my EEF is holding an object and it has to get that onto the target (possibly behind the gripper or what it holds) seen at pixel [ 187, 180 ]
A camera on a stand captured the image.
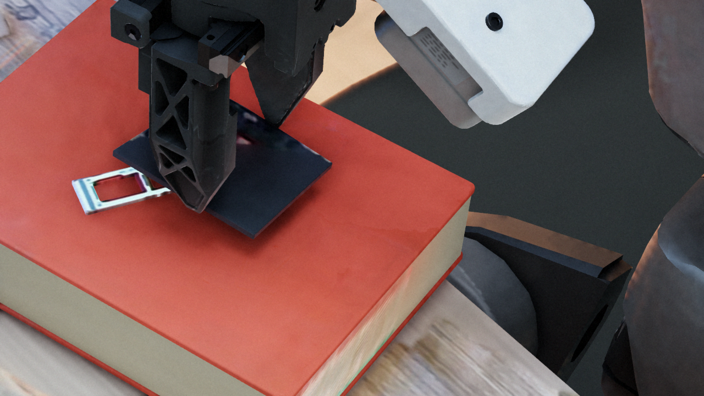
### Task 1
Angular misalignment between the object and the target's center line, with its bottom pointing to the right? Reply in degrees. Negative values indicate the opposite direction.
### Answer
-5
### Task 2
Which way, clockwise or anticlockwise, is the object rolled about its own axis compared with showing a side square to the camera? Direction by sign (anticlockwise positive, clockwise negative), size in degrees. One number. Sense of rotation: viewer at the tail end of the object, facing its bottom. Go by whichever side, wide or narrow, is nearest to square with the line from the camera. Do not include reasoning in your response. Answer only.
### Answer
-28
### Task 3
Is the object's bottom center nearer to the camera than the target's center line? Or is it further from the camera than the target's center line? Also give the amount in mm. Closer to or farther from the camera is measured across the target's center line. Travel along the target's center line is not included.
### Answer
Nearer, 4.4 mm
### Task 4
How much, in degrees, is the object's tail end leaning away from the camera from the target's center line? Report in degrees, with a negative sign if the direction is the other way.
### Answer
-4
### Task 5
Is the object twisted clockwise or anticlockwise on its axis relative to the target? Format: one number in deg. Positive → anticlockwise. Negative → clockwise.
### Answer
-1
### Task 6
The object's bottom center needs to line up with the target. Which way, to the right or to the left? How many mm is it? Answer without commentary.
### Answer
Left, 11.6 mm
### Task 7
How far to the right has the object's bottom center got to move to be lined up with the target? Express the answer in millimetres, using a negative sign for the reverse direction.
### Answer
-11.6
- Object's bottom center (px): x=222, y=161
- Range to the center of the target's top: 70.9 cm
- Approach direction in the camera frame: [-0.08, 0.67, 0.74]
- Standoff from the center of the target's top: 14.9 mm
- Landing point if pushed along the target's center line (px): x=221, y=191
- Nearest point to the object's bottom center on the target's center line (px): x=188, y=150
